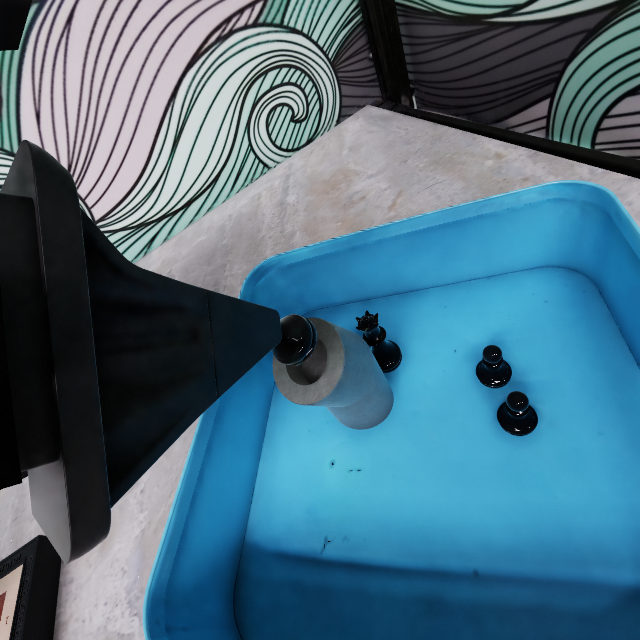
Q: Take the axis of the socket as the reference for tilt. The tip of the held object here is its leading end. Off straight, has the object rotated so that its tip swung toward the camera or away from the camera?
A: Toward the camera
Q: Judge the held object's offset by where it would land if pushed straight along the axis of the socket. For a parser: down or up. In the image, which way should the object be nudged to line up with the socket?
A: down
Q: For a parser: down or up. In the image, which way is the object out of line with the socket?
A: up
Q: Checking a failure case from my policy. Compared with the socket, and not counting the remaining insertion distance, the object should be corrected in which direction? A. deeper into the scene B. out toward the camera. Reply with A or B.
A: A
